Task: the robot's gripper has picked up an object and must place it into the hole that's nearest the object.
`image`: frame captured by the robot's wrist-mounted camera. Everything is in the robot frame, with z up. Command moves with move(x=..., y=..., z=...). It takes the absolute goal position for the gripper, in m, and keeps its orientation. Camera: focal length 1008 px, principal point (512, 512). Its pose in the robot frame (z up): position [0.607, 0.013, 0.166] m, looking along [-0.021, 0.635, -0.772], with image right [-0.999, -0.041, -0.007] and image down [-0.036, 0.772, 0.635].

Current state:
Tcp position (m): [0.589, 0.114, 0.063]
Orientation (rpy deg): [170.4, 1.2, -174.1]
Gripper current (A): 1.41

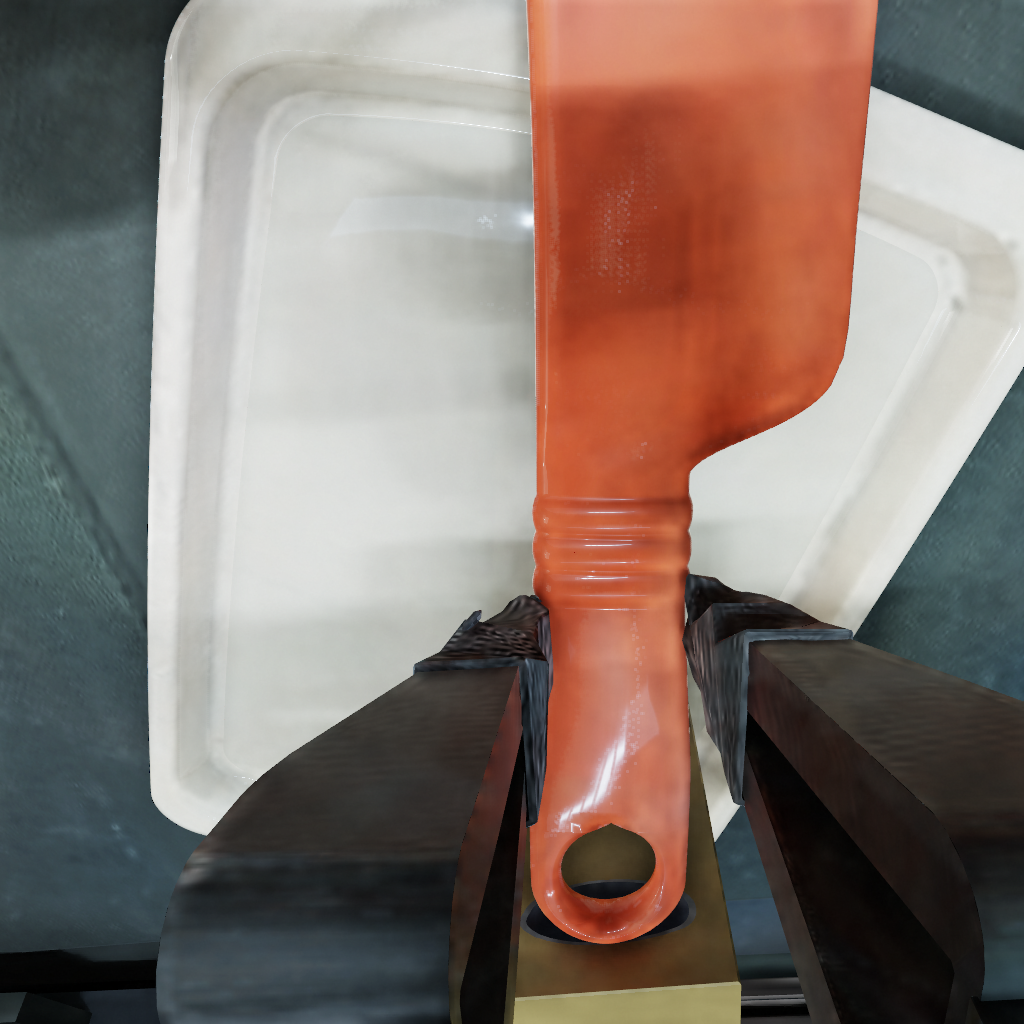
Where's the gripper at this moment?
[0.589, 0.114, 0.063]
